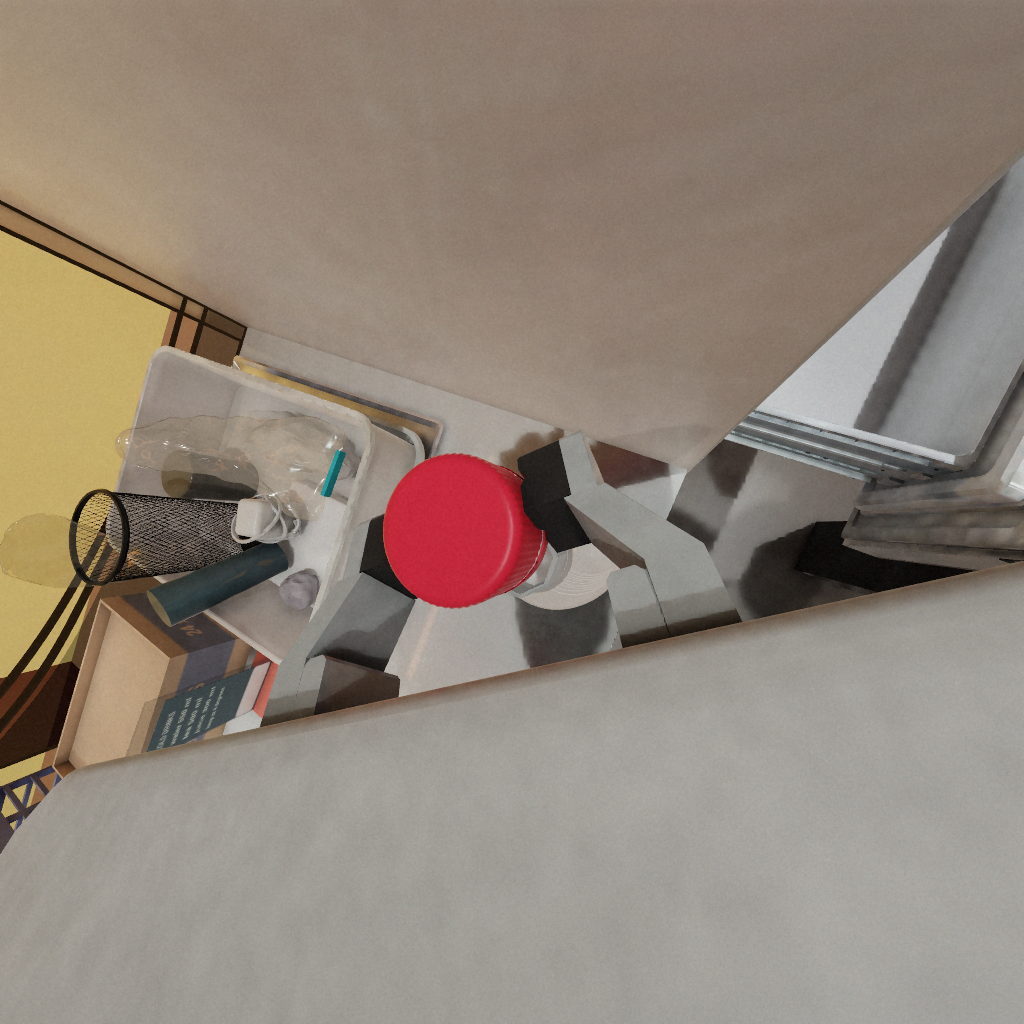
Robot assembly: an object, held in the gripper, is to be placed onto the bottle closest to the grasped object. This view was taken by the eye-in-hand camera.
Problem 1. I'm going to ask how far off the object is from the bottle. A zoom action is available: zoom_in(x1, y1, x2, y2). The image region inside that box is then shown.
zoom_in(390, 370, 650, 630)
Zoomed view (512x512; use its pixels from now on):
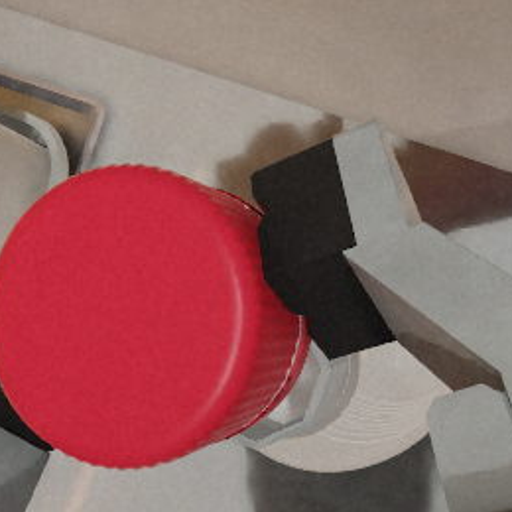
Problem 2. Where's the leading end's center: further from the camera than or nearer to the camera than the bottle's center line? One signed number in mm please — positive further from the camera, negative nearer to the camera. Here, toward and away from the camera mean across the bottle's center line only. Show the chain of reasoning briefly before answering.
Leading end at (191, 314), bottle at (252, 370)
Gap along the axis ≈ 30.1 mm
Pushed straight on, it lands at (260, 312)
Its miss has a component of 17.5 px nearer to the camera
Scale that way ≈ 5.73 px/mm
Offset = 17.5 / 5.73 = 3.1 mm
So: -3.1
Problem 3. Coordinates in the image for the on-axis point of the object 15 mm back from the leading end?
(137, 315)
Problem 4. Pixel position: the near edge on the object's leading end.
(312, 292)
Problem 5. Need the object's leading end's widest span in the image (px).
251 px
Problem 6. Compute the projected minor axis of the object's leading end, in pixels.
232 px
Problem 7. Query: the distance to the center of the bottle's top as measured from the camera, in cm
11.8 cm
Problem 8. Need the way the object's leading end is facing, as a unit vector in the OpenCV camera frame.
[0.31, 0.04, 0.95]
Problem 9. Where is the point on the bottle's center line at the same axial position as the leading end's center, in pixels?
(180, 391)
